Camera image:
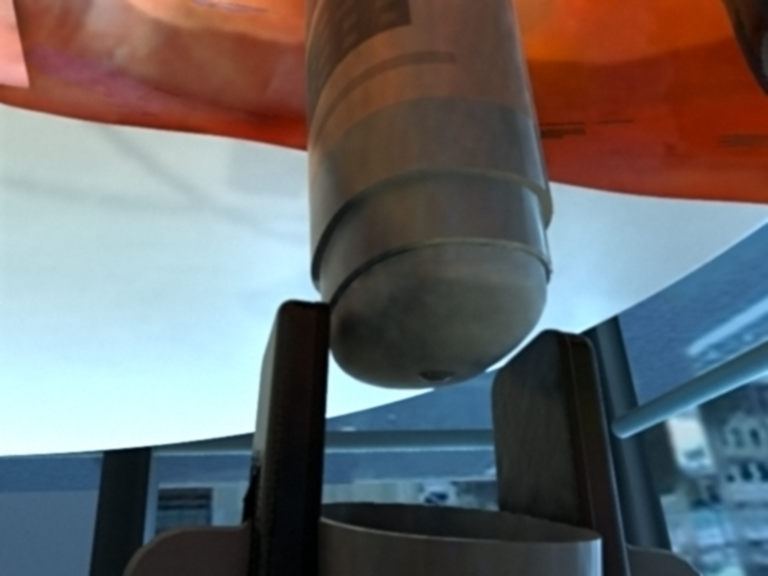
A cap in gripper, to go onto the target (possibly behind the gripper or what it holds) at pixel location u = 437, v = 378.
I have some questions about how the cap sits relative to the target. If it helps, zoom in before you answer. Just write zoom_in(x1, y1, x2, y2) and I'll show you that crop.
zoom_in(210, 116, 670, 576)
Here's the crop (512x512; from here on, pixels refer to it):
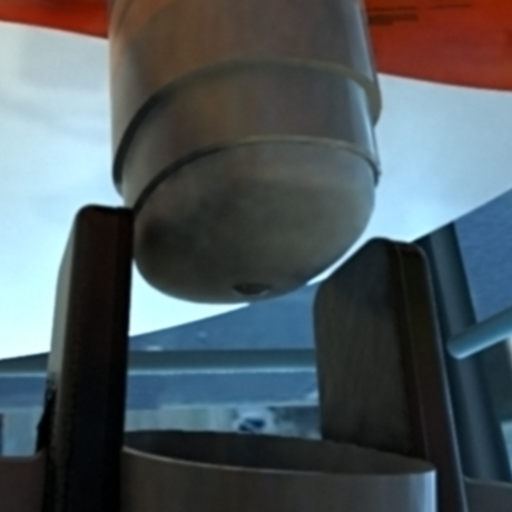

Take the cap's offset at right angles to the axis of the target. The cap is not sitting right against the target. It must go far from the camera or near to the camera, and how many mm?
Far from the camera, by 2 mm.

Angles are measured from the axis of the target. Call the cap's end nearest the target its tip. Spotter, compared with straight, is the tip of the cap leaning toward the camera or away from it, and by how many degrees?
Toward the camera, 10°

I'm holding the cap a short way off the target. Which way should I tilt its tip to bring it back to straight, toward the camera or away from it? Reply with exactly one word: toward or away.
away

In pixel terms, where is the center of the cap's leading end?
(251, 446)

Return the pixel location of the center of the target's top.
(252, 292)

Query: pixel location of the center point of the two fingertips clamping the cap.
(235, 248)

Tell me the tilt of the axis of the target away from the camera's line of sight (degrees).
73°

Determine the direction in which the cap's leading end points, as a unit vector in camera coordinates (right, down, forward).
[0.05, -0.97, 0.24]

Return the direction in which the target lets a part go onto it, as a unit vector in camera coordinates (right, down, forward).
[-0.07, -0.91, 0.42]

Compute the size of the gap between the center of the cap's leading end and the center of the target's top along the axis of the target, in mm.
18 mm

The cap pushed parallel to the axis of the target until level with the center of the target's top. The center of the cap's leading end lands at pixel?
(236, 288)

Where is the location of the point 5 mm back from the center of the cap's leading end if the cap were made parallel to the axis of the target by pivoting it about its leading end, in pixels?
(256, 496)

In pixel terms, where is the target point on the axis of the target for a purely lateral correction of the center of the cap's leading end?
(269, 447)
